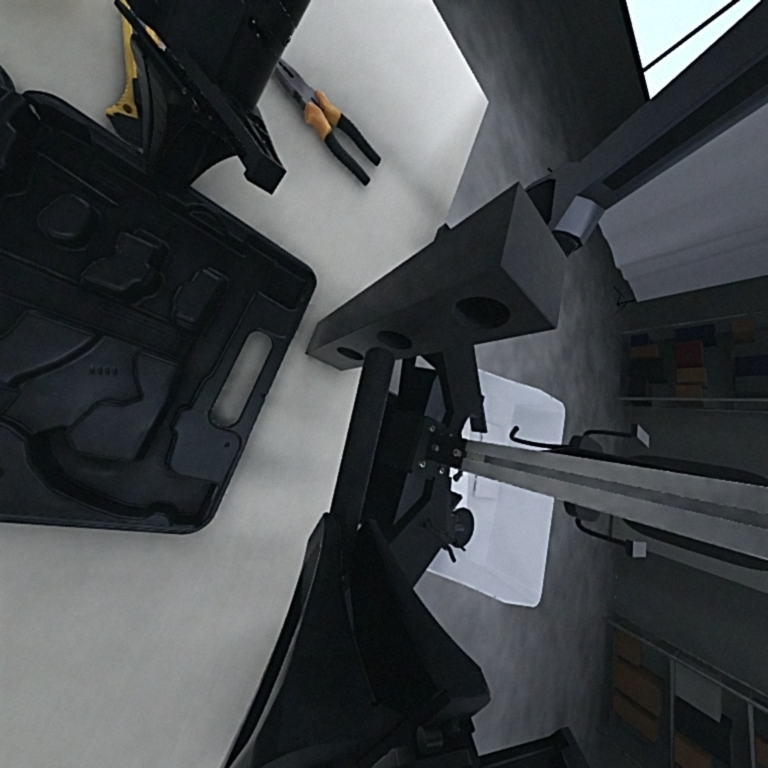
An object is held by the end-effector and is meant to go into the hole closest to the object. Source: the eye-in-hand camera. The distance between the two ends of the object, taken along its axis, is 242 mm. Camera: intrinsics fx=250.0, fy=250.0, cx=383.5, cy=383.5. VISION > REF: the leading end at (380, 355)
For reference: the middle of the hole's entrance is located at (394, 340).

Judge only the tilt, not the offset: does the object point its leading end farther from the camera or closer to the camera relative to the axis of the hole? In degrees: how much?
14° farther
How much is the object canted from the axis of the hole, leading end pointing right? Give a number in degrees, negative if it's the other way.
-5
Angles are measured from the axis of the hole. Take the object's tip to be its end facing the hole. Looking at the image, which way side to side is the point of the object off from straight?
Left
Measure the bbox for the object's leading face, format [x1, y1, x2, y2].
[366, 345, 395, 363]
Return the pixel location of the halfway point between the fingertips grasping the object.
(344, 530)
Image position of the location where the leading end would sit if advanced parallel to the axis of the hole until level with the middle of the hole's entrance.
(386, 339)
